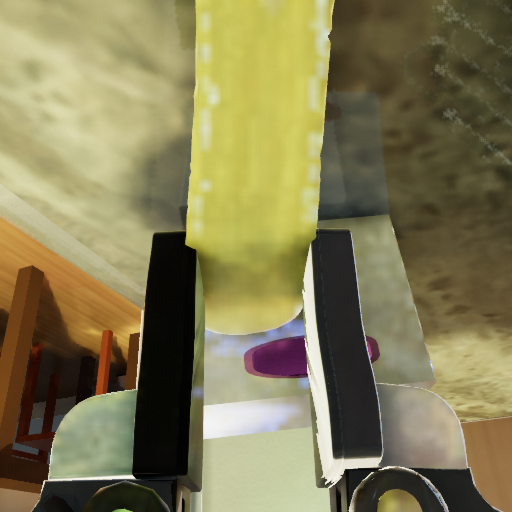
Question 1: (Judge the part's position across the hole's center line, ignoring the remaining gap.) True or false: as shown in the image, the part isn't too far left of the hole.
False
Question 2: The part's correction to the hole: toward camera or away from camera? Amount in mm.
Toward camera, 0.6 mm.
